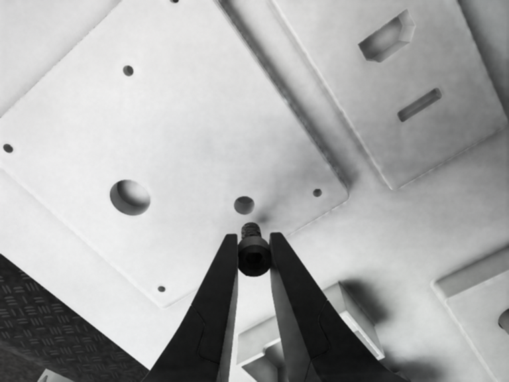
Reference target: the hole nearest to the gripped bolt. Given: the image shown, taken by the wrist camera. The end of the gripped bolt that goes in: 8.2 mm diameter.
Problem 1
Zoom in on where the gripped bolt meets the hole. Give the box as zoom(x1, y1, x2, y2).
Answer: zoom(200, 170, 310, 280)
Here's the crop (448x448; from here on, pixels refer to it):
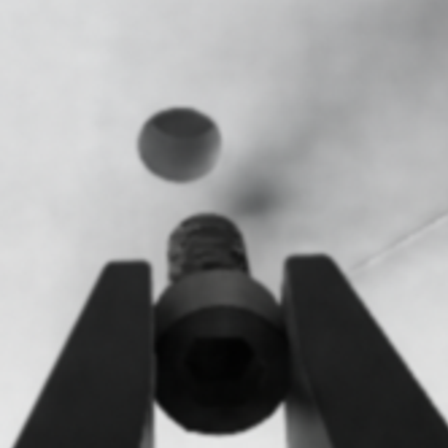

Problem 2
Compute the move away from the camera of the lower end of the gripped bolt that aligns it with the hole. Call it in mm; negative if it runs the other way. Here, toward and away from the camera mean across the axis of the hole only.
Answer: -9

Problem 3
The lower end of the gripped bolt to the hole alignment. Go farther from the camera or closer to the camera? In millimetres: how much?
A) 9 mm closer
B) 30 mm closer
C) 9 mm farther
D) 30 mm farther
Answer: A

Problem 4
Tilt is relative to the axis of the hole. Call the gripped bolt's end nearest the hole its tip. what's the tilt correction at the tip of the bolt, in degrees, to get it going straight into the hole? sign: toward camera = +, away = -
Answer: +10°

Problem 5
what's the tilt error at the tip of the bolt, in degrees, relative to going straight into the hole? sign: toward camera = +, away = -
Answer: -10°

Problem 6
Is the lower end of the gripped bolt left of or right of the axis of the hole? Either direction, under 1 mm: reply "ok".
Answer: right

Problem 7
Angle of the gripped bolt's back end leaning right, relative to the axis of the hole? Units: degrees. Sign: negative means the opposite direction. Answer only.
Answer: 3

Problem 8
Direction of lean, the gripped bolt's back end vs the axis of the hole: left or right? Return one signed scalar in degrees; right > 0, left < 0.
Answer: 3
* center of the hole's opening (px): (180, 145)
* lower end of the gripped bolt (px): (205, 247)
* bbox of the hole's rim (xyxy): [139, 108, 222, 182]
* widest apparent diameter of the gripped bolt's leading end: 78 px
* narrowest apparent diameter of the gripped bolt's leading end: 72 px
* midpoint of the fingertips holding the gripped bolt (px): (202, 295)
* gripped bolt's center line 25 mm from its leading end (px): (218, 355)
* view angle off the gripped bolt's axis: 22°
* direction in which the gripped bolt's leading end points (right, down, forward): [-0.06, -0.27, 0.96]
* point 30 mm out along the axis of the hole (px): (168, 309)
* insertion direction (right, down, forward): [0.01, -0.44, 0.90]
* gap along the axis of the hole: 6 mm
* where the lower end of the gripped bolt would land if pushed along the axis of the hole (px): (206, 219)
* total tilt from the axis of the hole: 11°
